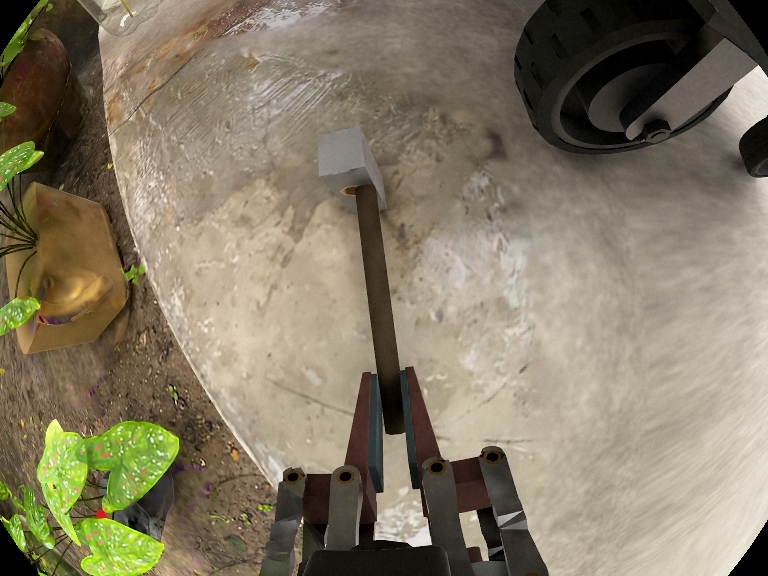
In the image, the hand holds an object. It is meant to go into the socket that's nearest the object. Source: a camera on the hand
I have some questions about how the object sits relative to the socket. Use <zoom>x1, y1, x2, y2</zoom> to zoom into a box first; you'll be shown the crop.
<zoom>330, 160, 430, 260</zoom>
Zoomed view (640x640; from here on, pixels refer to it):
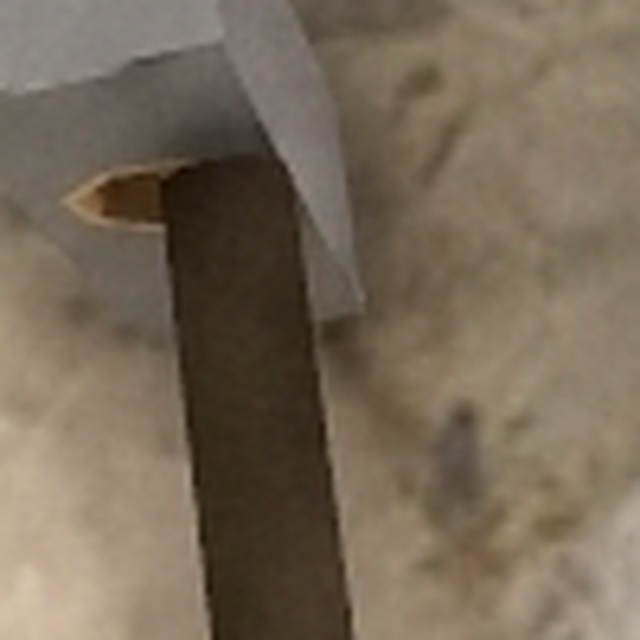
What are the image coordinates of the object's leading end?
(226, 179)
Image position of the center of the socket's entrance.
(161, 196)
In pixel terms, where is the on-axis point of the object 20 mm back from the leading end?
(252, 394)
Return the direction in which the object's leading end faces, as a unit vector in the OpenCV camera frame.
[-0.13, -0.99, 0.09]
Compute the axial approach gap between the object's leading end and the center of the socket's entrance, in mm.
3
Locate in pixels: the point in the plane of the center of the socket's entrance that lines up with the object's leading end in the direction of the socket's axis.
(222, 147)
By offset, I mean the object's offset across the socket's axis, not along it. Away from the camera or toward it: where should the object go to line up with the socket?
Away from it
